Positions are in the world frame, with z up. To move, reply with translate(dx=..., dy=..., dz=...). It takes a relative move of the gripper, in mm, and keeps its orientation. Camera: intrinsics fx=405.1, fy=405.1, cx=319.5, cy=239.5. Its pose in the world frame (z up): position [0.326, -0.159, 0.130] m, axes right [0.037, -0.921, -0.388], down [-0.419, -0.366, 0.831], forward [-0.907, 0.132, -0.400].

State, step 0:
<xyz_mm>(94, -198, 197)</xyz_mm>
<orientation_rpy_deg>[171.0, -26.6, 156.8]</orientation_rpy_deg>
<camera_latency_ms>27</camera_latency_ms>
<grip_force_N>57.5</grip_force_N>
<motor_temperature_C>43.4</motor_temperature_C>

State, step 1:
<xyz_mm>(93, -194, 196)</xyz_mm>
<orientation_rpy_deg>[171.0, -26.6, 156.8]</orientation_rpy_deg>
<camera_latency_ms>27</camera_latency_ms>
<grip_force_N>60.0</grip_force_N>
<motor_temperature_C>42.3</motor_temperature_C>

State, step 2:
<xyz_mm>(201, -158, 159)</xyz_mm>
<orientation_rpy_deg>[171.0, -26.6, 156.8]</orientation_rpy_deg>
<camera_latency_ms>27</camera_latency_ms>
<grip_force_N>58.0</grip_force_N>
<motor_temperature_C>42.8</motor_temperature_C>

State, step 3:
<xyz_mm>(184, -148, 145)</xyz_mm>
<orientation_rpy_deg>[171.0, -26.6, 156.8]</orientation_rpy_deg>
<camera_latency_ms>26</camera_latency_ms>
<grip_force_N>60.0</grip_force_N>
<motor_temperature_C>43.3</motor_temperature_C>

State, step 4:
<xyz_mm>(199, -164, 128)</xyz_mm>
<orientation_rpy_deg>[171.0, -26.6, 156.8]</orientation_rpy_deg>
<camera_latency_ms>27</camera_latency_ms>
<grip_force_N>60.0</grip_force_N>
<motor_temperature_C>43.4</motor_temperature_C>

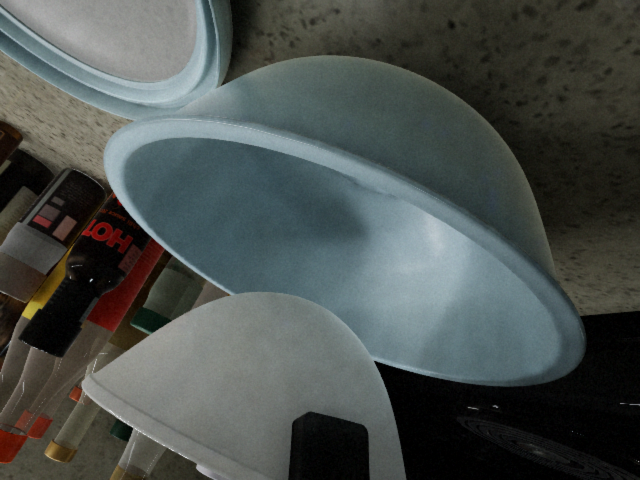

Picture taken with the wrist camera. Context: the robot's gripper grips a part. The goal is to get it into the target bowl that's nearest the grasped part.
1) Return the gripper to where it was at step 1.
translate(dx=-106, dy=-30, dz=68)

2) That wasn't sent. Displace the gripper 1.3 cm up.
translate(dx=0, dy=0, dz=13)

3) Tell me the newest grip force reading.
60.0 N
